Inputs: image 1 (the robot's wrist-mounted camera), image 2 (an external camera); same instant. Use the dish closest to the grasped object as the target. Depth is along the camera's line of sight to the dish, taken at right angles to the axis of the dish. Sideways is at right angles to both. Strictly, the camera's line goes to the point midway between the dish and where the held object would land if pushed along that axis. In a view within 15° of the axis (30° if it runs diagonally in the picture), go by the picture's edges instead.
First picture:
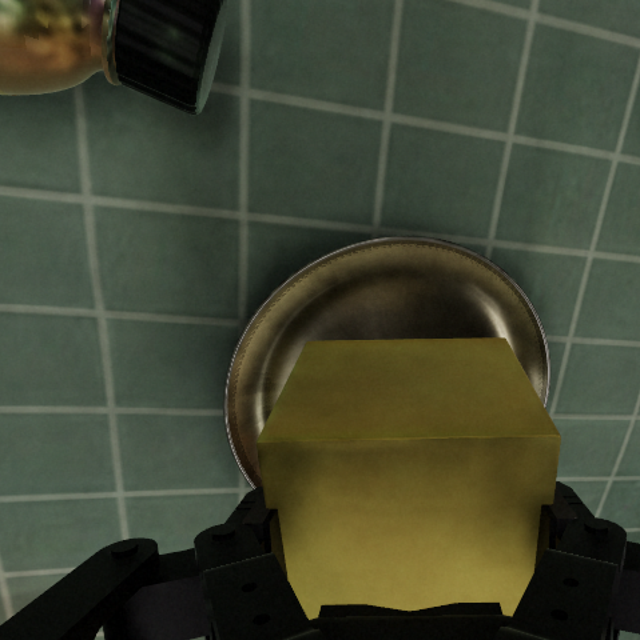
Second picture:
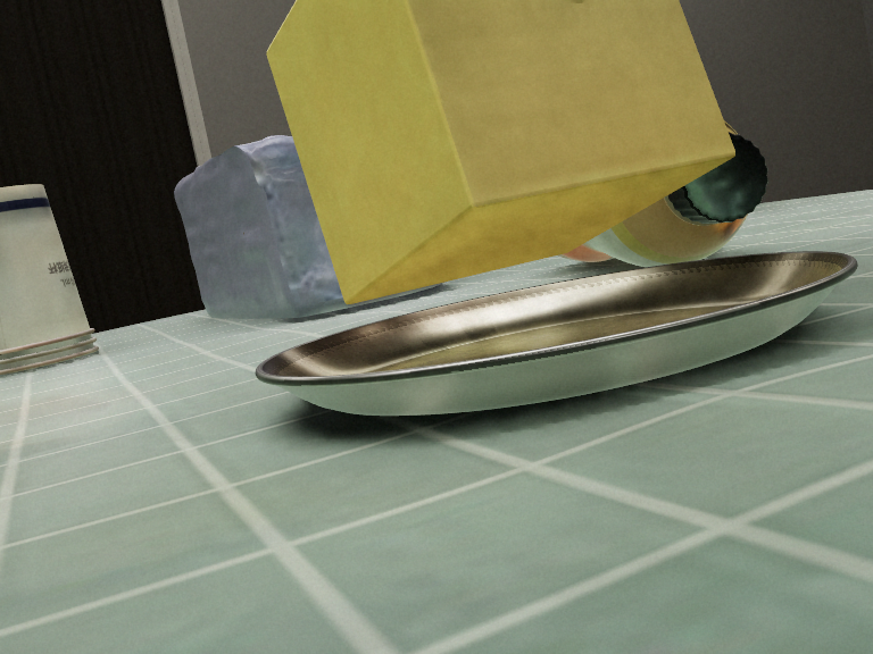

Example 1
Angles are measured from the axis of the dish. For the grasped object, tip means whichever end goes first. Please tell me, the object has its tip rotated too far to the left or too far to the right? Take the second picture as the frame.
Too far to the right.
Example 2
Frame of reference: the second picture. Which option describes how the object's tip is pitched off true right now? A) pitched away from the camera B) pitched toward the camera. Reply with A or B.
B
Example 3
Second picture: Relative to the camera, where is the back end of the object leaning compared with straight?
Away from the camera
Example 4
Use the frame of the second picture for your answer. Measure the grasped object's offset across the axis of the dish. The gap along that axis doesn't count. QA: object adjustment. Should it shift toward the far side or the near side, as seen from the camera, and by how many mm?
Near side, 1 mm
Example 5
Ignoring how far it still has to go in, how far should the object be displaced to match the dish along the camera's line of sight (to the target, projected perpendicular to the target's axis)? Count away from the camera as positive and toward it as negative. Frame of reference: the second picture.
-1 mm
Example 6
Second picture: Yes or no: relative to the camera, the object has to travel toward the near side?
Yes
